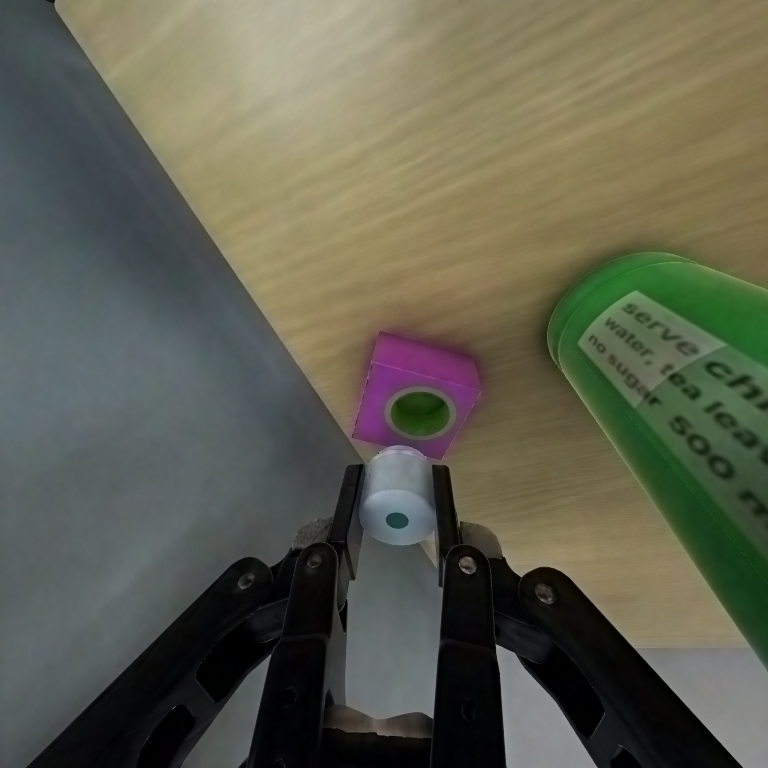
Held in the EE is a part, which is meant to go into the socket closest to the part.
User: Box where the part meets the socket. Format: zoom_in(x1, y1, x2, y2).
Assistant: zoom_in(250, 340, 500, 590)
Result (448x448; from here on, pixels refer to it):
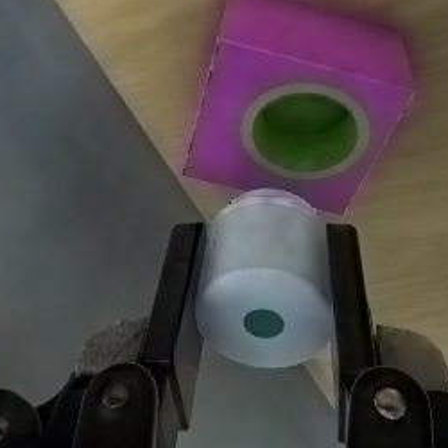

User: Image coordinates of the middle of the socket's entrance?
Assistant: x=304, y=134

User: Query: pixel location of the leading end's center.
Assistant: x=270, y=228

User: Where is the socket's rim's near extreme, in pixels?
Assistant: x=306, y=92

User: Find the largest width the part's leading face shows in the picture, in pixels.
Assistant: 100 px

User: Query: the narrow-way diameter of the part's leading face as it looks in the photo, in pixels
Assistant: 77 px

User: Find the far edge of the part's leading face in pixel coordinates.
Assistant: x=269, y=265

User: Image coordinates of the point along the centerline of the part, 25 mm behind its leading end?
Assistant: x=264, y=309

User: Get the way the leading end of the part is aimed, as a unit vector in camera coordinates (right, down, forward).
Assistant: [0.10, -0.45, 0.89]

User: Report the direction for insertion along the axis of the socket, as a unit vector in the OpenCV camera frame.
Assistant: [0.10, -0.59, 0.80]

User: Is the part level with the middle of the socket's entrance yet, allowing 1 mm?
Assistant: No

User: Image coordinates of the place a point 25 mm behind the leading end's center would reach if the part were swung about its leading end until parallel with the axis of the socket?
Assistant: x=264, y=321

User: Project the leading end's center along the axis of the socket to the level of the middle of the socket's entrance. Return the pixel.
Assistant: x=276, y=141

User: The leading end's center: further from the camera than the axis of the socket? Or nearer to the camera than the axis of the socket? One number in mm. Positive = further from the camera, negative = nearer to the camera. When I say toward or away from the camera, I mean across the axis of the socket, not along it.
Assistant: 3.5

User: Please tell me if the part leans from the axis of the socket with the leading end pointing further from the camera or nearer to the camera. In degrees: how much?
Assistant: Further, 10°

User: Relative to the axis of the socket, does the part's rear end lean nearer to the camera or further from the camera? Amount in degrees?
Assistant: Nearer, 10°

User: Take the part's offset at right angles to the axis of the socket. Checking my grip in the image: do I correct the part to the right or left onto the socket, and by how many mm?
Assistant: Right, 8.4 mm

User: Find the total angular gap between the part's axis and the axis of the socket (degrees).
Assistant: 10°
